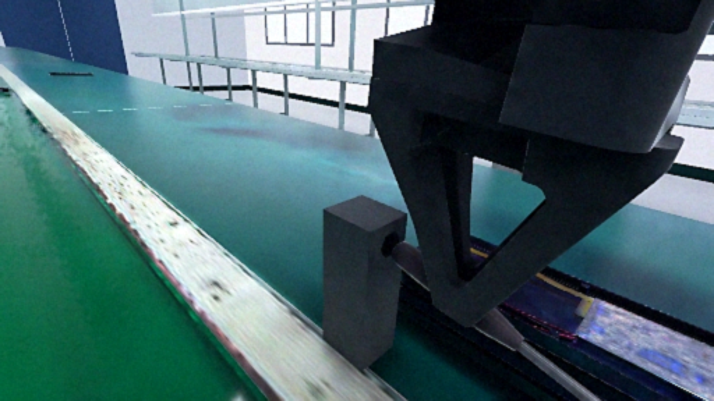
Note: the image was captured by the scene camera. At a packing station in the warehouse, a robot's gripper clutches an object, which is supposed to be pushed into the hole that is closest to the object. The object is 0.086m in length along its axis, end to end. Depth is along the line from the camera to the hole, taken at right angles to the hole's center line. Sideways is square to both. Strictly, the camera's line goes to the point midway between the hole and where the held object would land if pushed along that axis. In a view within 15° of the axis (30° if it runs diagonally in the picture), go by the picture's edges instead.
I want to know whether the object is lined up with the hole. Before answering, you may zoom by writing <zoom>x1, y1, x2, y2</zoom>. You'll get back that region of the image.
<zoom>340, 210, 480, 350</zoom>
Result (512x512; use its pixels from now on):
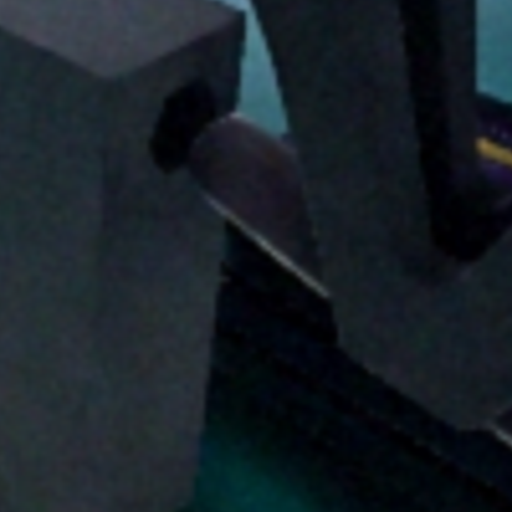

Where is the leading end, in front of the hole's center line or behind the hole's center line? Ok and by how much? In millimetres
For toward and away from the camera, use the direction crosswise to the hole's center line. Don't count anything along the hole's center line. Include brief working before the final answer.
Leading end at [207, 142], hole at [183, 125]
Gap along the axis ≈ 3.5 mm
Pushed straight in, it lands at [182, 129]
Its miss has a component of 1.1 px away from the viewer
Scale that way ≈ 4.68 px/mm
Offset = 1.1 / 4.68 = 0.2 mm
=> behind, 0.2 mm

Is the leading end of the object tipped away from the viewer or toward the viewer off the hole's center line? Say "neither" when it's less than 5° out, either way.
toward

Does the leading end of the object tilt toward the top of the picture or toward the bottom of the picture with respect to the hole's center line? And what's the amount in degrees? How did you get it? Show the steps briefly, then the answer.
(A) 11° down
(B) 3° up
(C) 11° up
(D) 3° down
Leading end at [207, 142]
10 mm back along its center line: [277, 197]
If it were straight, that would be at [282, 179]
The difference has a component of 17.8 px toward the bottom of the picture
At about 9.56 px/mm, that's 17.8 / 9.56 = 1.9 mm
Its rear end leans asin(1.9 / 10) = 11° that way, so its leading end points toward the top of the picture
=> C

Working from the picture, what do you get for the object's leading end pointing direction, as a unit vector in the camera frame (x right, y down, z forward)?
[-0.68, -0.51, 0.52]

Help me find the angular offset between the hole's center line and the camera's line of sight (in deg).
59°
